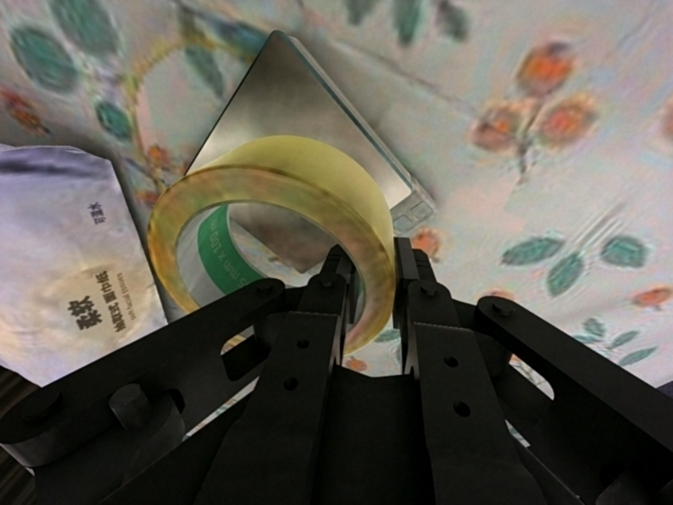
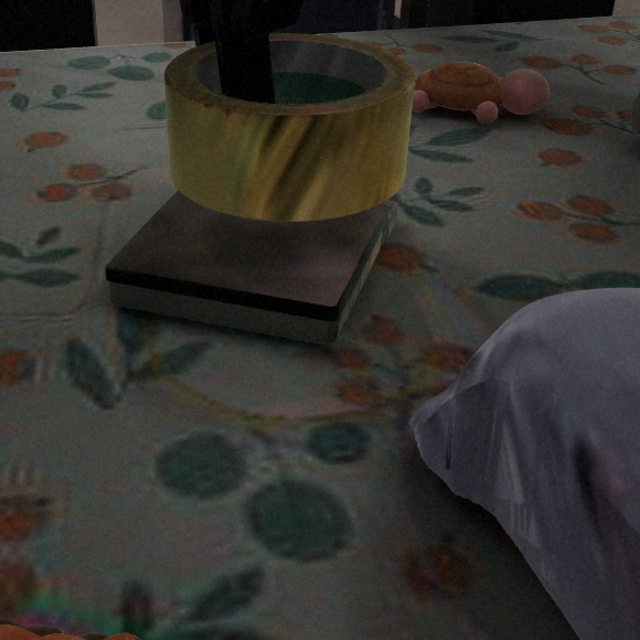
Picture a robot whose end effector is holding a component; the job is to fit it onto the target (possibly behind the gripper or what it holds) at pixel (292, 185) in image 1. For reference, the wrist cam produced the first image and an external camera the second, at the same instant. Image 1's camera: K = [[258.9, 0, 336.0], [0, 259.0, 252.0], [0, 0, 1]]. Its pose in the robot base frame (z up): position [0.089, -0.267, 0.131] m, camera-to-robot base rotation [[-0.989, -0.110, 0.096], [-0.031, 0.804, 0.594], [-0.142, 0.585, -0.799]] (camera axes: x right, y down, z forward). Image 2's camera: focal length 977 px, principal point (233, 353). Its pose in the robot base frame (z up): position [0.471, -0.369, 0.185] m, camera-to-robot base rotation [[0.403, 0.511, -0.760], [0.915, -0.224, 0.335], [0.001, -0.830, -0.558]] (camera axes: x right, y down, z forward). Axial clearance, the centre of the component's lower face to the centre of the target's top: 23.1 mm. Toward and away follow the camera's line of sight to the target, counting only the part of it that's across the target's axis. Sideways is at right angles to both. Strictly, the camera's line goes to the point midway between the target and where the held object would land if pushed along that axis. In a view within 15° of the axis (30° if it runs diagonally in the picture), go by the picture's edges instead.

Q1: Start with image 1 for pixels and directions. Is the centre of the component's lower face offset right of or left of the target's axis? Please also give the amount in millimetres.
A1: right, 16.4 mm
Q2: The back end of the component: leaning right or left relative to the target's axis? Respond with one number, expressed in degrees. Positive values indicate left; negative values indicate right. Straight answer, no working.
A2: 1
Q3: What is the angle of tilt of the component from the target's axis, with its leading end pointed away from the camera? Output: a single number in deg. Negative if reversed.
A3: 0
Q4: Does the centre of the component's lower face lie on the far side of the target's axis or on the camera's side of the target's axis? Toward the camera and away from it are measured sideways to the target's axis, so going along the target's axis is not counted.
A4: far side
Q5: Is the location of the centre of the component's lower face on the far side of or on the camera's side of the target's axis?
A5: far side
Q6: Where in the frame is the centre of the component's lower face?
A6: (297, 235)
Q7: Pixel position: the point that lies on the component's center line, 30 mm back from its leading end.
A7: (279, 270)
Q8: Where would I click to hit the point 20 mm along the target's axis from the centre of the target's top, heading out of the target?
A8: (281, 200)
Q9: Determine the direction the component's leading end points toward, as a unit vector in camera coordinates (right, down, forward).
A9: [0.15, -0.57, 0.80]
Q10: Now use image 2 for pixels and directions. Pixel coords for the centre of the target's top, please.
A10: (255, 233)
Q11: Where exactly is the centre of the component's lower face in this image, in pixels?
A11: (286, 168)
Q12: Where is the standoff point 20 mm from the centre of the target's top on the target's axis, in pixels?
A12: (255, 190)
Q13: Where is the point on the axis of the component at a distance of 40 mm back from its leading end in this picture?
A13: (288, 76)
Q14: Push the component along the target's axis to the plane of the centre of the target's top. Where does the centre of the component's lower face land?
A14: (284, 217)
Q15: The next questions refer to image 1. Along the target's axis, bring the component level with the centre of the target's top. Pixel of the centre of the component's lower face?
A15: (307, 215)
